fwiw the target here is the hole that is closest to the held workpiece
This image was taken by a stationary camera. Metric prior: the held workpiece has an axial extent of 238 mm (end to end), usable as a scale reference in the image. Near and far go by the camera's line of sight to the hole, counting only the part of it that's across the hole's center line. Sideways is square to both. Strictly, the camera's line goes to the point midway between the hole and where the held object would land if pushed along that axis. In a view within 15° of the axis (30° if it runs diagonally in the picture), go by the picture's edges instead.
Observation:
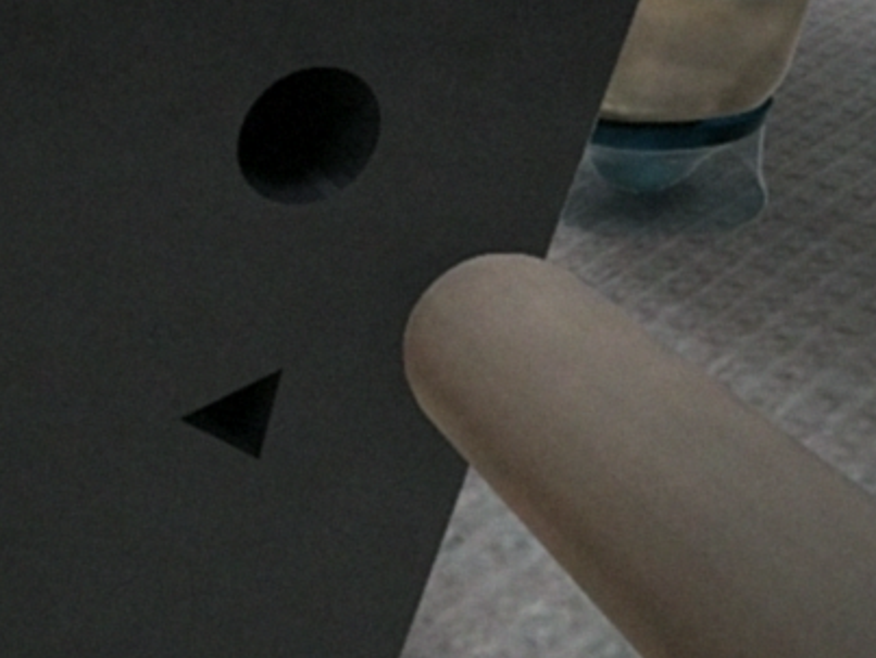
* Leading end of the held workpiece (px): (466, 316)
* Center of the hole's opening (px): (309, 137)
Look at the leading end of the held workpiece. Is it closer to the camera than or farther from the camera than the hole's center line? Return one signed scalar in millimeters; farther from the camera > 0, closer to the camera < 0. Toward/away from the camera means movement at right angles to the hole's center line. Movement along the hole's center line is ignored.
-0.3
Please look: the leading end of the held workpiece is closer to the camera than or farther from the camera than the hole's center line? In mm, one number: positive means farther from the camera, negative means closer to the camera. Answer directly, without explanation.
-0.3
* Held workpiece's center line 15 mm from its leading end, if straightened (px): (591, 438)
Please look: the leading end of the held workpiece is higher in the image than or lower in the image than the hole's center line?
Lower
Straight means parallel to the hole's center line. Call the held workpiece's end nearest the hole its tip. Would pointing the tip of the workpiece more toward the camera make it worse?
No
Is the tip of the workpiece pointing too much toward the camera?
No
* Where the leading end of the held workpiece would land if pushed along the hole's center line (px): (294, 149)
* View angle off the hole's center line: 35.7°
